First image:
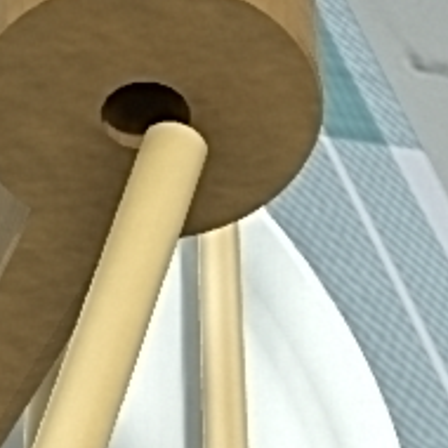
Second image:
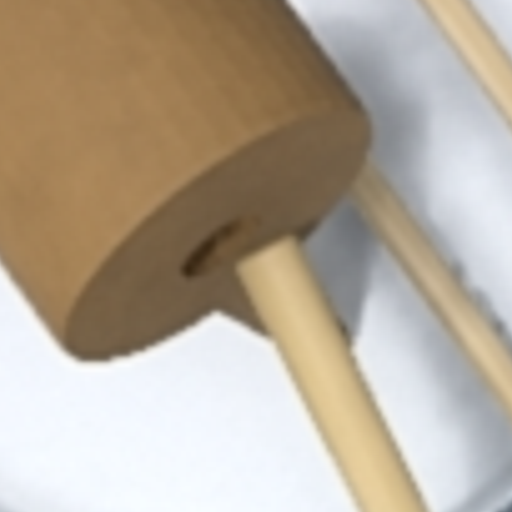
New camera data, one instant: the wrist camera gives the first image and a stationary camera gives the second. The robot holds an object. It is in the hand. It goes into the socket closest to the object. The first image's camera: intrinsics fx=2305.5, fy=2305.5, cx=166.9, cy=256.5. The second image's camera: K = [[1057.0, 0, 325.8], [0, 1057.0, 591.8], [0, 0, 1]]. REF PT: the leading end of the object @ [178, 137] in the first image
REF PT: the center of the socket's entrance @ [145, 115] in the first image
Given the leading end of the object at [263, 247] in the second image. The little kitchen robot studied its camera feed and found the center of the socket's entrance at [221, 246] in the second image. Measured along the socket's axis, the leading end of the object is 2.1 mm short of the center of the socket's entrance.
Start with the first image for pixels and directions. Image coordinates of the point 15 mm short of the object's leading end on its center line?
[122, 297]
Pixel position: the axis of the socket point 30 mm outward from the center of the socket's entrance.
[144, 408]
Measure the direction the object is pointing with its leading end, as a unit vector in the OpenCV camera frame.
[0.27, -0.81, 0.52]
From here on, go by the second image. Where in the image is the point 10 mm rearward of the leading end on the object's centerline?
[325, 372]
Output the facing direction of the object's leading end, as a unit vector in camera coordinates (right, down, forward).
[-0.45, -0.83, -0.33]
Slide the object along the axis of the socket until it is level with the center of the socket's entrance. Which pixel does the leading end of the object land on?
[246, 223]
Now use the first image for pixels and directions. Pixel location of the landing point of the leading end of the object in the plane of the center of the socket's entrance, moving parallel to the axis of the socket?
[178, 119]
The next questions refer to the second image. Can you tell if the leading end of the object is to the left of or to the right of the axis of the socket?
Right
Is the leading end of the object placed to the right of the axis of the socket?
Yes
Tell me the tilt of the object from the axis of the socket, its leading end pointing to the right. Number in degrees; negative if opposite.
9
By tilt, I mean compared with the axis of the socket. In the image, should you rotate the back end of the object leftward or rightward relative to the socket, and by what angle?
Rightward, 9°
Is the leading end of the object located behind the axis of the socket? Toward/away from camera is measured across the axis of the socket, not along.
No
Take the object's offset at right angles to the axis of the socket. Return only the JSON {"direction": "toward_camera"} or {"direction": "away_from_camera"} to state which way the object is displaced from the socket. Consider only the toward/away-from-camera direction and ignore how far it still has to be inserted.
{"direction": "toward_camera"}
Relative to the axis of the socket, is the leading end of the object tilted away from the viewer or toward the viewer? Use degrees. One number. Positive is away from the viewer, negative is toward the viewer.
-18
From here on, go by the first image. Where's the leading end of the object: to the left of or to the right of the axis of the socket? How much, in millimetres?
2.5 mm right
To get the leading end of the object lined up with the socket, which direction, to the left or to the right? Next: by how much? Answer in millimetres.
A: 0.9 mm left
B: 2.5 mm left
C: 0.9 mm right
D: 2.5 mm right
B
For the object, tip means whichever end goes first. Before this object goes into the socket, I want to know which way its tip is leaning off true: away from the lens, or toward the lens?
Toward the lens
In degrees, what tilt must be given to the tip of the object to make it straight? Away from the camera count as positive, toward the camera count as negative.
+12°
